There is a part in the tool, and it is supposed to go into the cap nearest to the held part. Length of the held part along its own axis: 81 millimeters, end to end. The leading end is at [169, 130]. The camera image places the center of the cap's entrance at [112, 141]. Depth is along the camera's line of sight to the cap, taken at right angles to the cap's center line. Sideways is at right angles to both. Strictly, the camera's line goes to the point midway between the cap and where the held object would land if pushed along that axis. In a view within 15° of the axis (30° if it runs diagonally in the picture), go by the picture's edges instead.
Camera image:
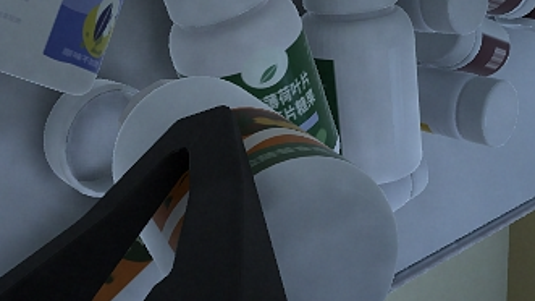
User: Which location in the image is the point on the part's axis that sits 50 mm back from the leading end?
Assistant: [239, 206]
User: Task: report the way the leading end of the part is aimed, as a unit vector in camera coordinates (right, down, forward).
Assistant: [-0.33, -0.21, 0.92]
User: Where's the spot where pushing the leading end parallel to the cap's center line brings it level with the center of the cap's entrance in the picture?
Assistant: [120, 111]
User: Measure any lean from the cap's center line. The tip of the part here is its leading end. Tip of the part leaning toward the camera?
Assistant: No
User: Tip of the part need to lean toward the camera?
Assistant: Yes
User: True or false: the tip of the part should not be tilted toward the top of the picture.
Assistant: True
